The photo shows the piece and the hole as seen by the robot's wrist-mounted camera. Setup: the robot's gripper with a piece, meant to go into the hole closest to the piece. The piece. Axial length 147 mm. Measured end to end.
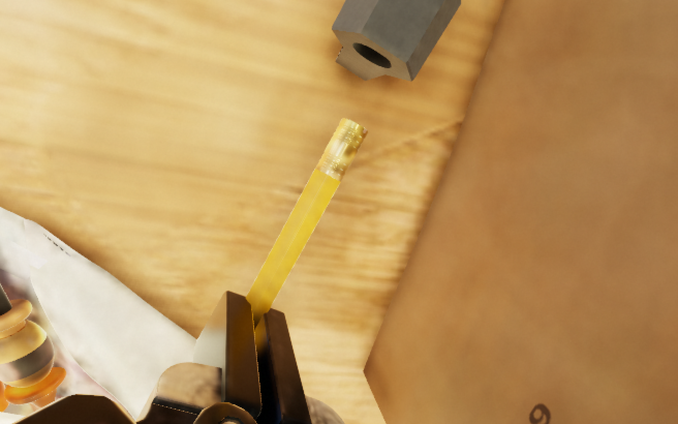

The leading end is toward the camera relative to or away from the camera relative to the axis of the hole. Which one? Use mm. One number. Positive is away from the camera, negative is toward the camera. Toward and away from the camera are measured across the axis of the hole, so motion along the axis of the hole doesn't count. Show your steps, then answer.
Leading end at (355, 125), hole at (372, 56)
Gap along the axis ≈ 14.8 mm
Pushed straight in, it lands at (391, 66)
Its miss has a component of 1.1 px toward the camera
Scale that way ≈ 1.15 px/mm
Offset = 1.1 / 1.15 = 1.0 mm
Final answer: -1.0
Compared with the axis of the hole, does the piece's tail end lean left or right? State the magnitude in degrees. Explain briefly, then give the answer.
Leading end at (355, 125)
30 mm back along its center line: (296, 233)
If it were straight, that would be at (294, 229)
The difference has a component of 3.9 px right
At about 3.8 px/mm, that's 3.9 / 3.8 = 1.0 mm
Its tail end leans asin(1.0 / 30) = 2° that way, so its leading end points left
Final answer: 2° right
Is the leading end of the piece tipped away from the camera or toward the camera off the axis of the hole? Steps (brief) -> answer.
If it were straight, the piece would be seen about 86° from end-on
It's seen about 80° from end-on
Its tail end leans 86 - 80 = 6° toward the camera, so its leading end points away from the camera
Final answer: away
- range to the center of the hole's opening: 9.4 cm
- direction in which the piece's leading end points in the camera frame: [0.47, -0.86, -0.20]
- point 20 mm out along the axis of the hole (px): (327, 135)
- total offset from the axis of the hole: 5.0 mm
